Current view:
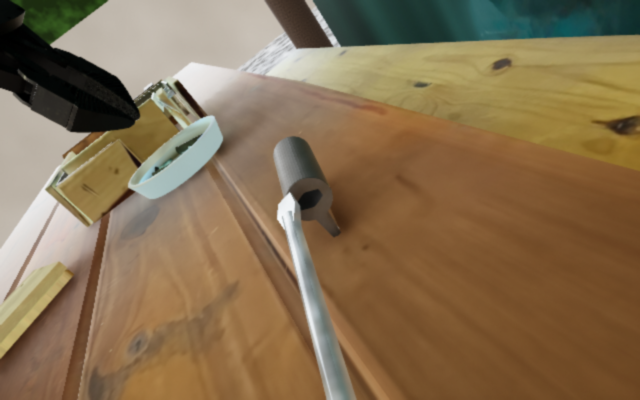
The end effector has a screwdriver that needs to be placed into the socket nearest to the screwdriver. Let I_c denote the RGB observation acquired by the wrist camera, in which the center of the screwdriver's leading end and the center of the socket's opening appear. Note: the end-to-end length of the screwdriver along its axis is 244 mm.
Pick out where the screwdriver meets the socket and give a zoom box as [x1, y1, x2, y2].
[220, 150, 340, 270]
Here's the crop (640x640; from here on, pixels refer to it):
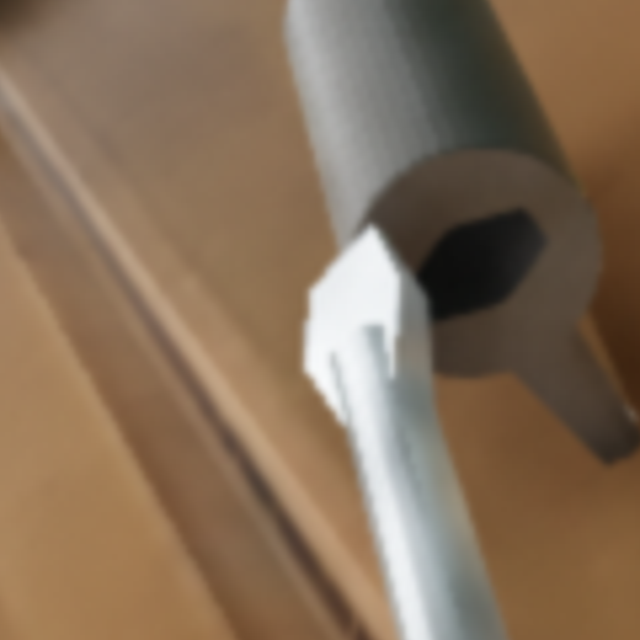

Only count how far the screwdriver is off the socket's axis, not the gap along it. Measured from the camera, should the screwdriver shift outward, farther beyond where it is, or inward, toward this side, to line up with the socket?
Outward

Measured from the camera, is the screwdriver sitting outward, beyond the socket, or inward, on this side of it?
Inward

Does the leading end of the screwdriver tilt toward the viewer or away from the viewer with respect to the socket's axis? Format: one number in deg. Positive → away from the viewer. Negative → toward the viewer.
0

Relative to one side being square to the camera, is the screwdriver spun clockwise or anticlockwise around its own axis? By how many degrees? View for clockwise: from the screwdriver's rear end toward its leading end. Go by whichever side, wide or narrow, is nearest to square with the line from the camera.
33° anticlockwise
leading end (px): (346, 261)
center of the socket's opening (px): (477, 265)
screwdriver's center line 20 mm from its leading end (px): (381, 386)
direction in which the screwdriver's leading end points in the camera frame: [-0.19, -0.42, 0.89]
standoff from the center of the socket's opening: 2 mm
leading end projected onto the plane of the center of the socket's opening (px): (343, 252)
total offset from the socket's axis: 10 mm
